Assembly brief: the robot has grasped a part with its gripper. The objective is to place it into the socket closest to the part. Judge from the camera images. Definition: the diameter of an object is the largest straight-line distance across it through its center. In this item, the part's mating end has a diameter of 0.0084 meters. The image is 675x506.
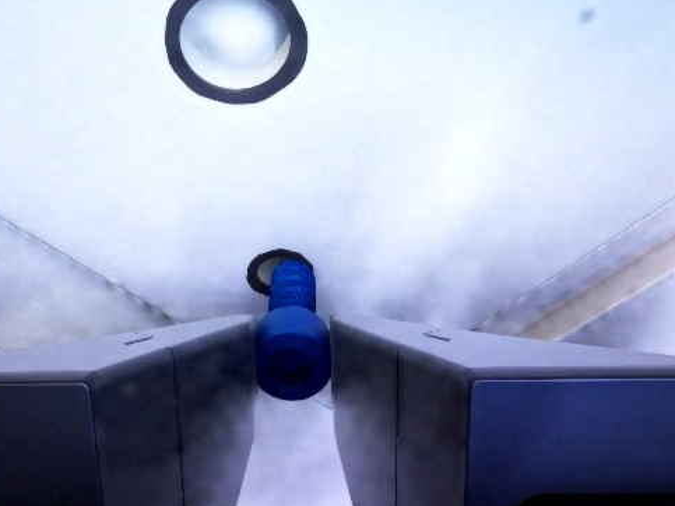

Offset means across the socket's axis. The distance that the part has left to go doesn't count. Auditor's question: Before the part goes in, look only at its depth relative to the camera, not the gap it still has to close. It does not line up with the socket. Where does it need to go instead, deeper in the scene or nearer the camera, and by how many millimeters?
Deeper in the scene, 2.3 mm

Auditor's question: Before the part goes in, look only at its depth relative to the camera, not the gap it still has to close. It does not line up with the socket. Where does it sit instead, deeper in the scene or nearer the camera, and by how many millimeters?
Nearer the camera, 2.3 mm

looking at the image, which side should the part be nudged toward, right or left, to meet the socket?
left

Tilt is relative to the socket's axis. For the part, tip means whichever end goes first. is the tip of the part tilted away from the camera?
yes

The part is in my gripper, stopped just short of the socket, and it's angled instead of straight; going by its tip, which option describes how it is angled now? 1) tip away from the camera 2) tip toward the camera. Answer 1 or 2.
1

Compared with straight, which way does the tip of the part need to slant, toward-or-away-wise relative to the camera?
Toward the camera
